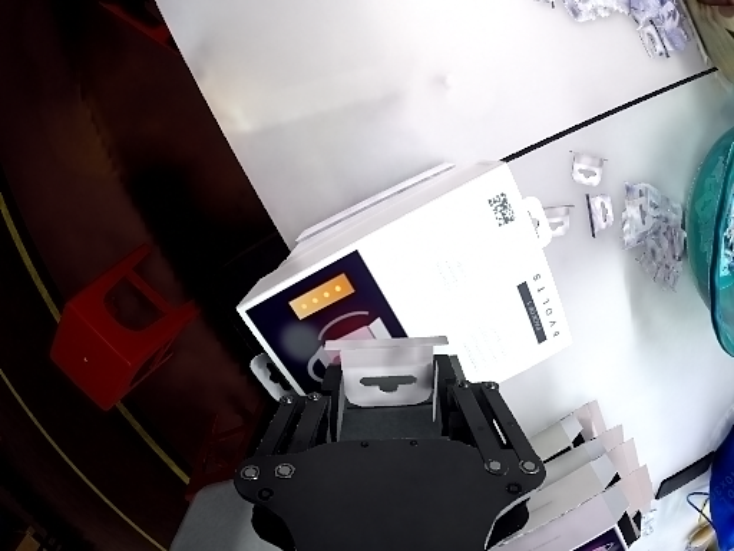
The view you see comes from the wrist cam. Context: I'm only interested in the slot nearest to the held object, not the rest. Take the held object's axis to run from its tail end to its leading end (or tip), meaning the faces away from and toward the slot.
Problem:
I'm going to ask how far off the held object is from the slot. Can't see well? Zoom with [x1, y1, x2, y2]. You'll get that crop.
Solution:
[320, 280, 490, 450]
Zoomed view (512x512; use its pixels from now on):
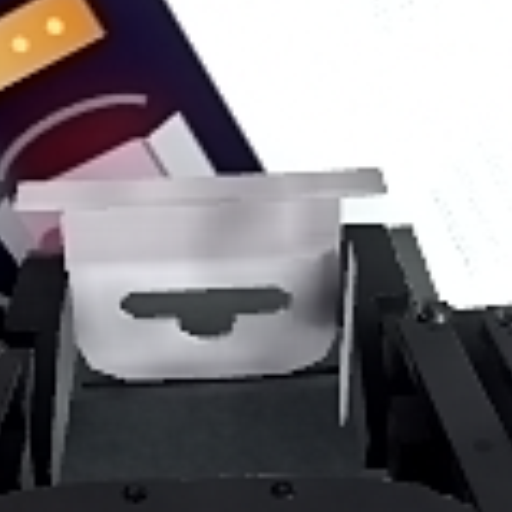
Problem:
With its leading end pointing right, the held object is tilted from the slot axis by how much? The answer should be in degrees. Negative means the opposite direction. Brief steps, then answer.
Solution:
Leading end at (208, 375)
30 mm back along its center line: (201, 206)
If it were straight, that would be at (198, 210)
The difference has a component of 3.2 px right
At about 7.07 px/mm, that's 3.2 / 7.07 = 0.5 mm
Its tail end leans asin(0.5 / 30) = 1° that way, so its leading end points left
Answer: -1
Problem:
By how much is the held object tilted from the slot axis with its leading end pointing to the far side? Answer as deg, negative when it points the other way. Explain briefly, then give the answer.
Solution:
If it were straight, the held object would be seen about 51° from end-on
It's seen about 53° from end-on
Its tail end leans 53 - 51 = 2° to the far side, so its leading end points to the near side
Answer: -2
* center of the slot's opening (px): (213, 379)
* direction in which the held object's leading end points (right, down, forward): [0.06, 0.95, 0.29]
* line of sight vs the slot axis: 51°
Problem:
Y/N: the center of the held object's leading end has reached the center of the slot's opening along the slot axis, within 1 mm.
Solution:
yes
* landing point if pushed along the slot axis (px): (208, 378)
